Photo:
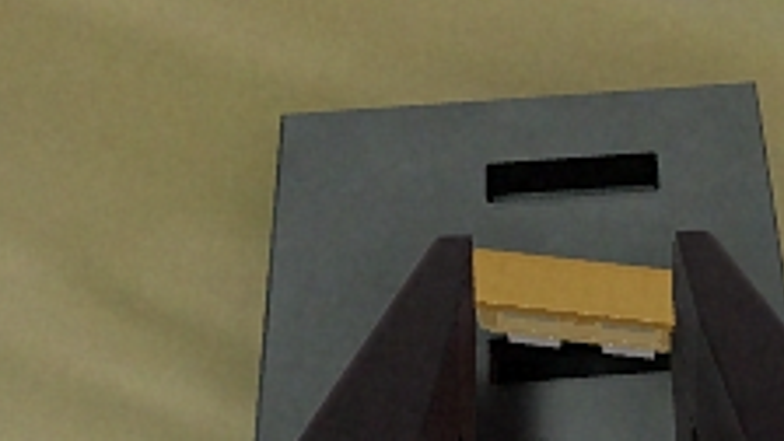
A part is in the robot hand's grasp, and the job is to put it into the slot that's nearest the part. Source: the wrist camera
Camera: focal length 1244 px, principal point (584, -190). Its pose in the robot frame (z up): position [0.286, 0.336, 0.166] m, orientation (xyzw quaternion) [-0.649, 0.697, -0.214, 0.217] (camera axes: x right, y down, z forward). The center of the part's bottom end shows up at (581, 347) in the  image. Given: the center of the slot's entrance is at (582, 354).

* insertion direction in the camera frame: [0.02, 0.58, 0.81]
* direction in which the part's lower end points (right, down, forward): [0.03, 0.63, 0.78]
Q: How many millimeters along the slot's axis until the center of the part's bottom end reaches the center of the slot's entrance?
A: Hard to tell from nearly end-on: about 4 to 19 mm. A look from the side would help.
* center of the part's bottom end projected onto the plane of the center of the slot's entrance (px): (583, 362)
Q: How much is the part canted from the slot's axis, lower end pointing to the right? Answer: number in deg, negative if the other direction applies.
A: 0
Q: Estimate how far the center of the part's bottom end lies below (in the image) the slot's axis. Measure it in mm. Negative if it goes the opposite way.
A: 1
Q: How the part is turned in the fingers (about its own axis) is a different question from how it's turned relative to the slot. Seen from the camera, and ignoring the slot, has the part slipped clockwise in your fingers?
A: Yes
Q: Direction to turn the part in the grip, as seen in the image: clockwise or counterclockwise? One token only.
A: counterclockwise
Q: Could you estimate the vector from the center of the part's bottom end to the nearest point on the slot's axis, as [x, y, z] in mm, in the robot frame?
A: [0.7, 0.1, 0.0]
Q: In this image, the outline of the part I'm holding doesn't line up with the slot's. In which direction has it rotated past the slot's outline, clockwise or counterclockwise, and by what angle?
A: Clockwise, 10°.
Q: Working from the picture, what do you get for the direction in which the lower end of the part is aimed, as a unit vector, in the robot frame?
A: [-0.06, 0.00, -1.00]
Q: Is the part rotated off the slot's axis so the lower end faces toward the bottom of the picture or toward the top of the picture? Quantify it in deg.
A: 3 deg down
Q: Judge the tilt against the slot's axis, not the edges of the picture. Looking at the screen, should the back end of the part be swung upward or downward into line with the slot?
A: downward
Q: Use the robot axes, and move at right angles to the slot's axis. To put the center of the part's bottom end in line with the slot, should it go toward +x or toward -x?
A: +x
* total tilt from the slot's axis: 3 deg
